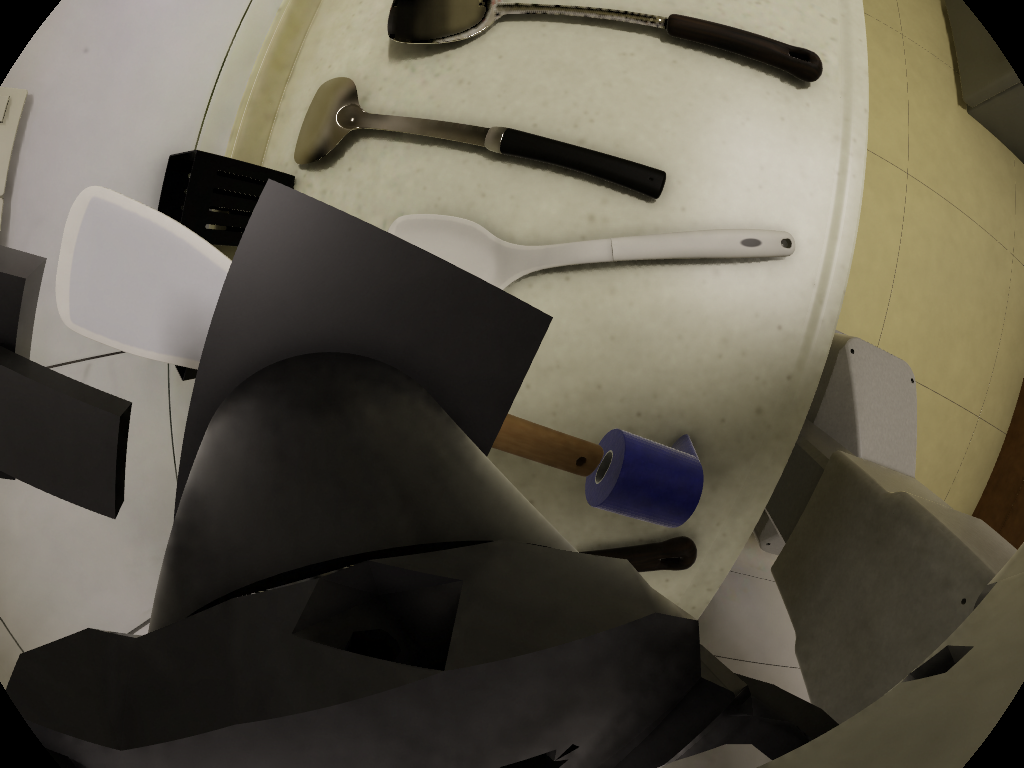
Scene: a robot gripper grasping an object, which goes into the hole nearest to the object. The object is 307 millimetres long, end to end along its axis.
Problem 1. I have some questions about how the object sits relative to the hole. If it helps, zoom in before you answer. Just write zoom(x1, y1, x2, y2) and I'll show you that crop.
zoom(500, 390, 670, 560)
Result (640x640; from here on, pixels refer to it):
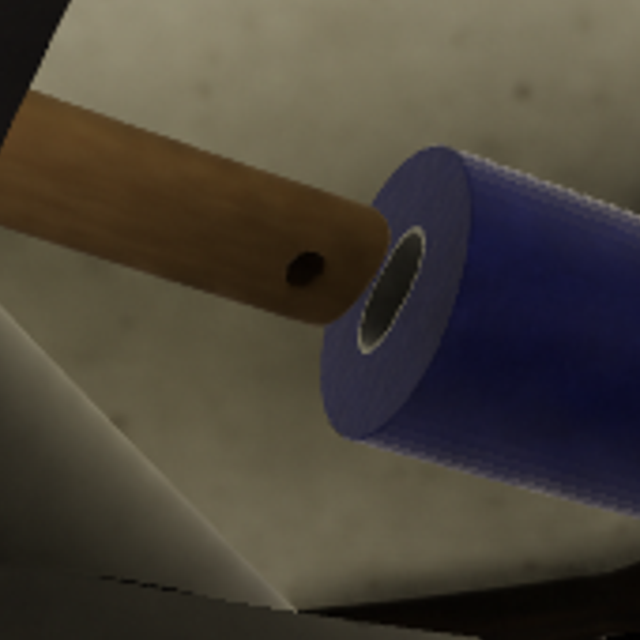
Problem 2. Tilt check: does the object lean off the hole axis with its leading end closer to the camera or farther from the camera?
farther
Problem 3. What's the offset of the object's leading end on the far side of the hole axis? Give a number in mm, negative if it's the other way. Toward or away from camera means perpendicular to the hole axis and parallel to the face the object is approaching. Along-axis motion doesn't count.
-18.6
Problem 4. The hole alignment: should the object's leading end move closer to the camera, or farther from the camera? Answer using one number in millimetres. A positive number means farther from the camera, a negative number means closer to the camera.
18.6
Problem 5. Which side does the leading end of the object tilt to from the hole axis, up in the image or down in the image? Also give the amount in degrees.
up, 1°
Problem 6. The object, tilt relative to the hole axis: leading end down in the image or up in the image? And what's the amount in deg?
up, 1°
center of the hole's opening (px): [390, 290]
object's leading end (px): [363, 273]
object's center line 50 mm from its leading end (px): [97, 187]
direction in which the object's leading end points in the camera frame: [0.83, 0.34, 0.44]
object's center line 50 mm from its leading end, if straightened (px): [58, 170]
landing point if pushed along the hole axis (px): [436, 297]
